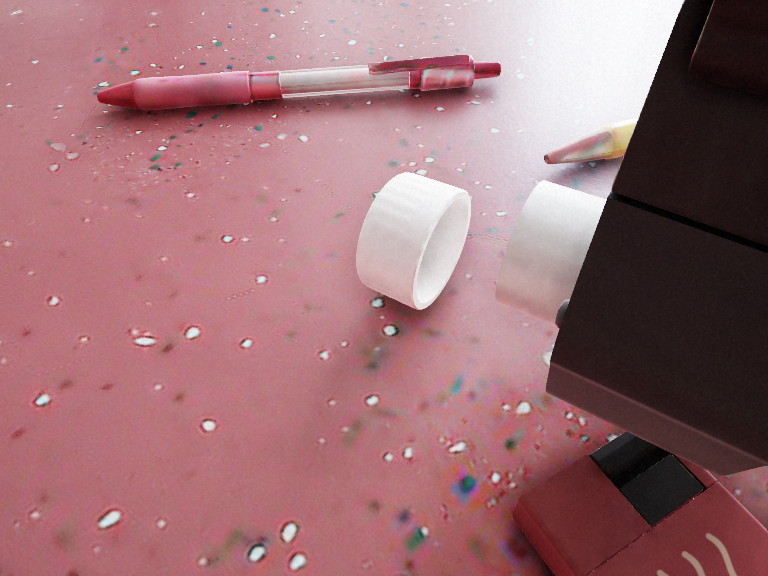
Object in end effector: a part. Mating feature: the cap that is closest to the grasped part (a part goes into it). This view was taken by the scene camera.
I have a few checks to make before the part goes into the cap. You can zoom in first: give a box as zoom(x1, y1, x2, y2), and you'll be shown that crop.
zoom(260, 0, 660, 400)
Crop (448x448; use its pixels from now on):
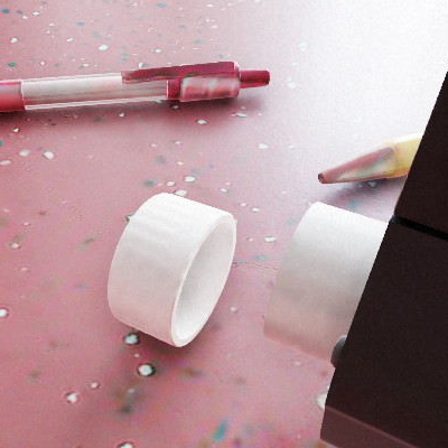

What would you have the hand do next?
Move the part 8 mm toward the bottom of the picture and 14 mm away from the viewer. Then guide it straight in.
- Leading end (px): (293, 272)
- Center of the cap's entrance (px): (205, 281)
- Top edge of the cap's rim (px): (228, 222)
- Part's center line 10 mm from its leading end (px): (347, 291)
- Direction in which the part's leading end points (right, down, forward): [-0.86, -0.36, 0.36]
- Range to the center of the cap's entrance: 14.3 cm
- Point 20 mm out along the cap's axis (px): (293, 316)

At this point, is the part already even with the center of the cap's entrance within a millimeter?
No
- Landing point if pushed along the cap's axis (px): (199, 237)
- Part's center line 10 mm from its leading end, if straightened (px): (346, 292)
